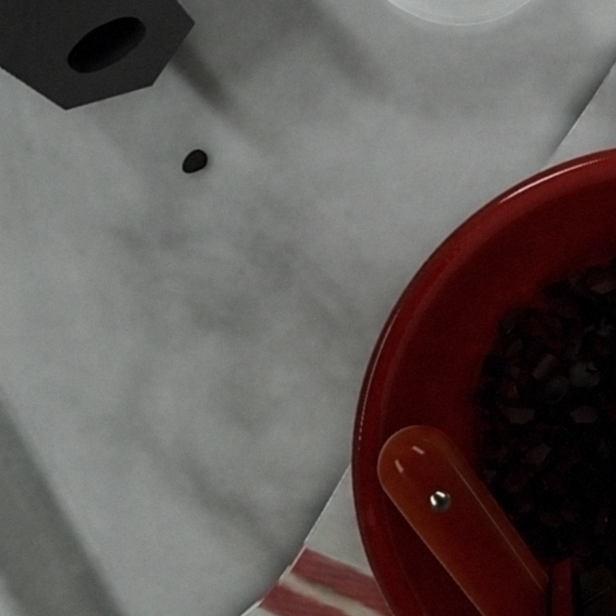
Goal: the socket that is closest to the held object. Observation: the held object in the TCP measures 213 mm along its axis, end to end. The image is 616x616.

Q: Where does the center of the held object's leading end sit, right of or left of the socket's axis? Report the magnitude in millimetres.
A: left, 0.5 mm

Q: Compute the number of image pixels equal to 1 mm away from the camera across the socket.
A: 3.1

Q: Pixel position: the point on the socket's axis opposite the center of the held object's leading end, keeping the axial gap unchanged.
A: (396, 432)

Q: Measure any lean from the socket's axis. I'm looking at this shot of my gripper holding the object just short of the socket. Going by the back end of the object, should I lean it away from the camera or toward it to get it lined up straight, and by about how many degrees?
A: Toward the camera, 9°

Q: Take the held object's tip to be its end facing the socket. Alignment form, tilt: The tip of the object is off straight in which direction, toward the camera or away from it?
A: The tip is off straight by 9° toward the camera.

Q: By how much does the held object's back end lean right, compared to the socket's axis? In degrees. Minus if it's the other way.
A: 0

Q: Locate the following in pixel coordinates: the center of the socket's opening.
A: (107, 45)

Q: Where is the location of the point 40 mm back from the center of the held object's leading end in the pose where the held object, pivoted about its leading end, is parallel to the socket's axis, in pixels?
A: (507, 584)

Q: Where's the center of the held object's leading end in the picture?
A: (395, 433)
